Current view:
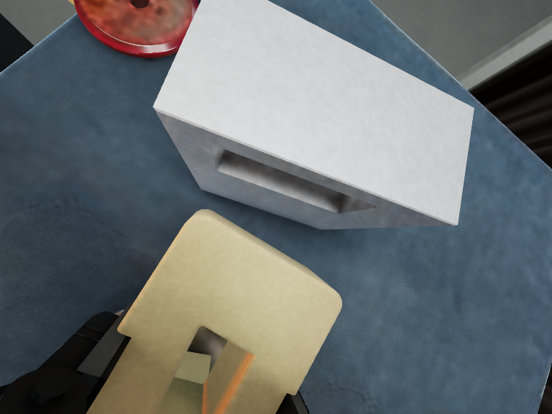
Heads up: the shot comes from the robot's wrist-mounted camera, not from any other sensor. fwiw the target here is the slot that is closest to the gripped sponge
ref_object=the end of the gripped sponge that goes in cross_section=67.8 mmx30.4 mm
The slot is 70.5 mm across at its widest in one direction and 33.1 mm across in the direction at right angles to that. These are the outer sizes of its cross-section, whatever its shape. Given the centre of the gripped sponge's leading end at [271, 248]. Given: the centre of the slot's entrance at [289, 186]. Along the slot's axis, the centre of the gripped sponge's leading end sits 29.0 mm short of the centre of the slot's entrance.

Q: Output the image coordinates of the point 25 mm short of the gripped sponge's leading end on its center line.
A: [238, 301]
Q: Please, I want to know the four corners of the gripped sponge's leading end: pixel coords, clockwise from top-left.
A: [208, 206], [311, 270], [345, 297], [204, 211]
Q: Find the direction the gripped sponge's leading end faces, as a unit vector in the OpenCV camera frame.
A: [0.54, -0.84, 0.09]
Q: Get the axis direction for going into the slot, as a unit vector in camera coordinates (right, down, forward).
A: [0.29, -0.94, 0.18]
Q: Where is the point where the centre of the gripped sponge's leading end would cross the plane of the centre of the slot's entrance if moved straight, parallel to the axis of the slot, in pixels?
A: [290, 184]
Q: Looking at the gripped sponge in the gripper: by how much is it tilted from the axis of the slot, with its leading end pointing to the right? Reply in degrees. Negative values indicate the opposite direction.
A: +16
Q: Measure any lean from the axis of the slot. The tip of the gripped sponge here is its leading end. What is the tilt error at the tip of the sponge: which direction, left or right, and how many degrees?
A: Right, 16°
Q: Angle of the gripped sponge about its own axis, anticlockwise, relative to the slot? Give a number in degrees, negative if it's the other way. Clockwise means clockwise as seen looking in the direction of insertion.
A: -7
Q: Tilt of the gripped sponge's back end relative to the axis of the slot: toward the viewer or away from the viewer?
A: Away
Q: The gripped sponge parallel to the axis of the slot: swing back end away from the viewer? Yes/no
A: No
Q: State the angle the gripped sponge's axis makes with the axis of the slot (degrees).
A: 16
